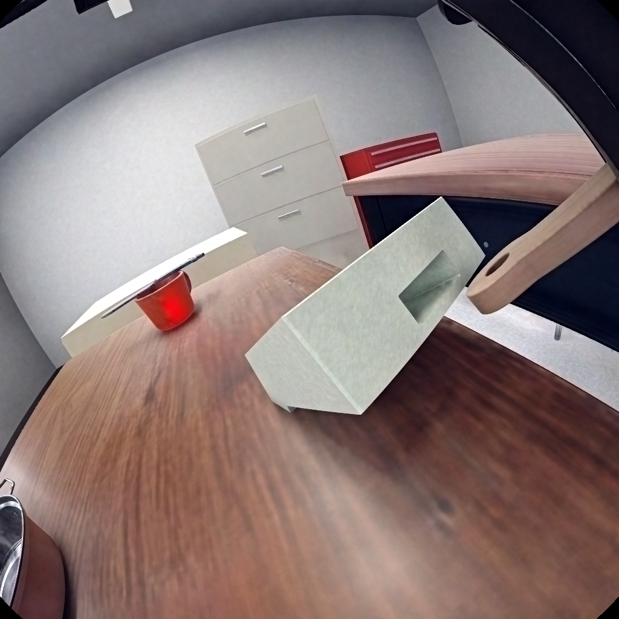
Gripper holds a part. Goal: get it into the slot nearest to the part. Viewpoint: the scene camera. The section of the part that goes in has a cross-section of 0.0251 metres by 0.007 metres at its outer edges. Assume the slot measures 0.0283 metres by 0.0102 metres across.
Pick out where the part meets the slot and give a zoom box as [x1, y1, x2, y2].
[289, 130, 619, 460]
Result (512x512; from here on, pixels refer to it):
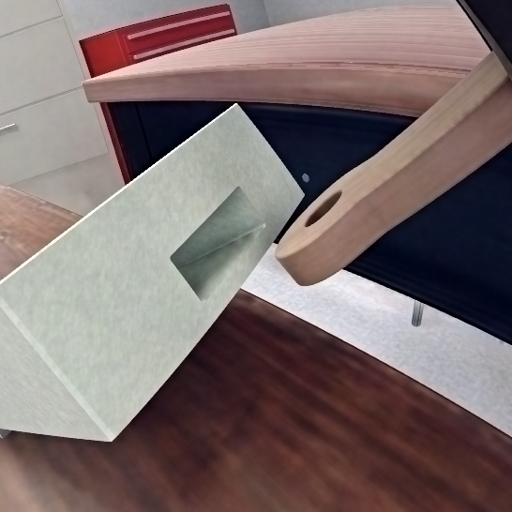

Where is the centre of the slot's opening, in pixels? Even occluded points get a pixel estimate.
[223, 238]

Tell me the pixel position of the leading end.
[290, 254]

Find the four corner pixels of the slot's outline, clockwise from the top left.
[238, 185], [266, 224], [203, 304], [168, 257]

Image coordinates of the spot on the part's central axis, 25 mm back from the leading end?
[385, 187]

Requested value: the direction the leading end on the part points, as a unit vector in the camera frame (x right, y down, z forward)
[-0.25, 0.39, 0.89]

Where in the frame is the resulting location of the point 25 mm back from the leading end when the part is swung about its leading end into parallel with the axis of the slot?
[396, 206]

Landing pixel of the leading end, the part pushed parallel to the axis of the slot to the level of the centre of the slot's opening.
[270, 262]

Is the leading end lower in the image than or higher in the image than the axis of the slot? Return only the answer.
Lower

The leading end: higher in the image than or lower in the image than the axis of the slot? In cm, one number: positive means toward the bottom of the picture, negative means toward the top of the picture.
0.81

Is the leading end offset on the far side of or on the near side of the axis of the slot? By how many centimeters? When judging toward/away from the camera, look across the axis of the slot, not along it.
1.05 cm to the far side

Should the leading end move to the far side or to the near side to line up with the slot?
Near side
